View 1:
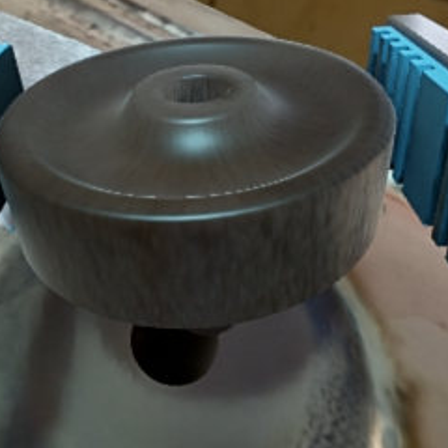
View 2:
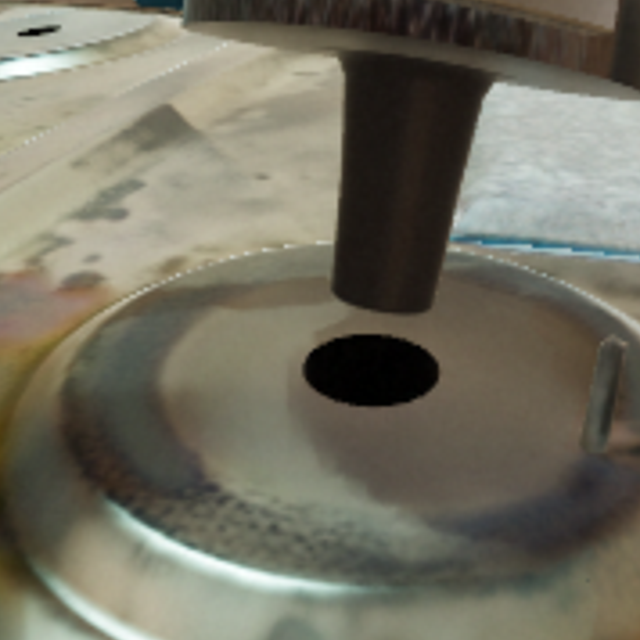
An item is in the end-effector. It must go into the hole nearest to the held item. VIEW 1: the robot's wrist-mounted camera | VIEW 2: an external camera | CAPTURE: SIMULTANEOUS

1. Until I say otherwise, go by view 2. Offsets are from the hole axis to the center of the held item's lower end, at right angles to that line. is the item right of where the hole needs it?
yes
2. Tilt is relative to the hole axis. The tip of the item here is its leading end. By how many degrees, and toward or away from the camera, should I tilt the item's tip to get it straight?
16 degrees, away from the camera.
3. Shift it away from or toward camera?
Away
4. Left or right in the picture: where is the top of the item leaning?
Right
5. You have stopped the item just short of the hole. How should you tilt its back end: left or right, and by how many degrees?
Left, 8°
